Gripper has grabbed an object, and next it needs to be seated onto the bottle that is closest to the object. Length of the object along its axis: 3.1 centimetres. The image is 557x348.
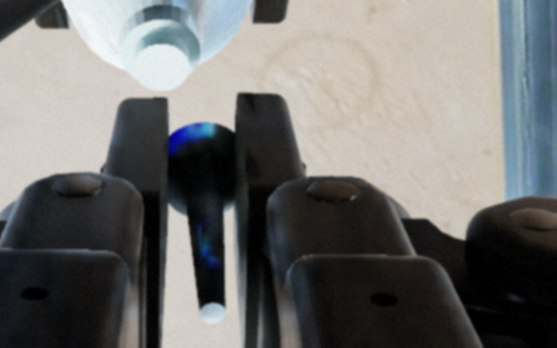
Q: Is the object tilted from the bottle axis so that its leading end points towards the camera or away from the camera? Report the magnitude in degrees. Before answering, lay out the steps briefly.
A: Leading end at (202,162)
30 mm back along its center line: (213,309)
If it were straight, that would be at (212,321)
The difference has a component of 11.6 px towards the camera
At about 6.32 px/mm, that's 11.6 / 6.32 = 1.8 mm
Its back end leans asin(1.8 / 30) = 3° that way, so its leading end points away from the camera
Final answer: Away, 3°
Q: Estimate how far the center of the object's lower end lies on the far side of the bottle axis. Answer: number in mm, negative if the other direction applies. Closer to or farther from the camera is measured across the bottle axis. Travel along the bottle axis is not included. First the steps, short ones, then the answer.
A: Leading end at (202,162), bottle at (161,67)
Gap along the axis ≈ 27.2 mm
Pushed straight on, it lands at (194,56)
Its miss has a component of 9.6 px towards the camera
Scale that way ≈ 5.32 px/mm
Offset = 9.6 / 5.32 = 1.8 mm
Final answer: -1.8
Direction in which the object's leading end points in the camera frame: [-0.04, -0.47, 0.88]
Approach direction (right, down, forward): [-0.03, -0.52, 0.85]
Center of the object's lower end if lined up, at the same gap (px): (163,174)
